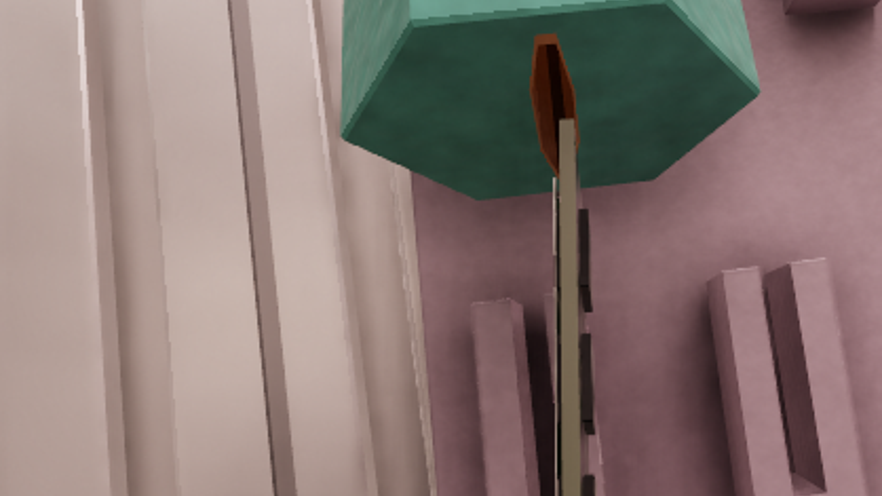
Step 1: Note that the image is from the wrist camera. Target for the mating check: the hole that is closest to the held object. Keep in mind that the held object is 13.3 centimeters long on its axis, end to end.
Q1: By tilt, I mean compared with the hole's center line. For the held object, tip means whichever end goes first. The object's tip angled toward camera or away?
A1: toward

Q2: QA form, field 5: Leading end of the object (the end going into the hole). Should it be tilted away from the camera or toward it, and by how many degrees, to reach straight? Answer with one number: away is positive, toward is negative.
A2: 2°

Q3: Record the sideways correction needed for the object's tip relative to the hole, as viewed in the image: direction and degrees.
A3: Left, 5°

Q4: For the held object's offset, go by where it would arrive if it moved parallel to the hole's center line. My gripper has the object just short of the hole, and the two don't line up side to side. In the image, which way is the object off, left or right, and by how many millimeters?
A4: Right, 1.3 mm

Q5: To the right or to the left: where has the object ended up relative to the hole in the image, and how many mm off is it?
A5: To the right, 1.3 mm

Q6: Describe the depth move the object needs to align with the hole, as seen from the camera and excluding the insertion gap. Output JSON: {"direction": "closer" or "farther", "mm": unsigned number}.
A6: {"direction": "closer", "mm": 3.1}
